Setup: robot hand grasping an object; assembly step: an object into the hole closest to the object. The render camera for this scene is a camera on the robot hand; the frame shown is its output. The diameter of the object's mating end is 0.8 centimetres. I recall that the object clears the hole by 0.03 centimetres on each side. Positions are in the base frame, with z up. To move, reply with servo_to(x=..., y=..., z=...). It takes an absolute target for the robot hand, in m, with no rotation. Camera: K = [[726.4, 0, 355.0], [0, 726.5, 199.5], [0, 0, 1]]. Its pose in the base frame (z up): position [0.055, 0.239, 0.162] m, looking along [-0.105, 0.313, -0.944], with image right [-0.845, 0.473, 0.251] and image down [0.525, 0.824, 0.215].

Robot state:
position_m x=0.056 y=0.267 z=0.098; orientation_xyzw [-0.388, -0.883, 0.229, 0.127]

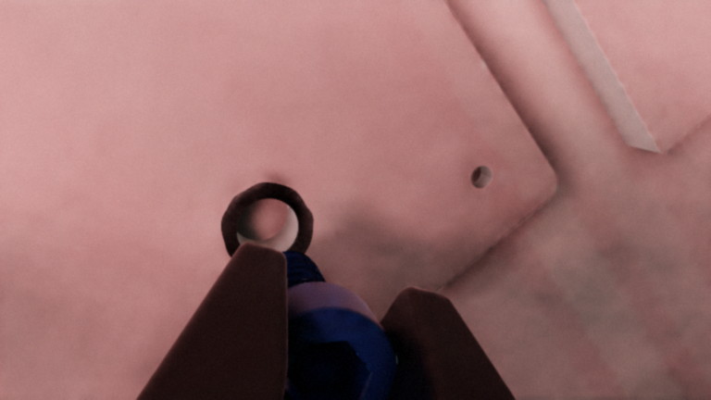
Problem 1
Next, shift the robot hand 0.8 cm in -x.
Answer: servo_to(x=0.048, y=0.267, z=0.098)
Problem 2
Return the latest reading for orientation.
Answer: [-0.388, -0.883, 0.229, 0.127]
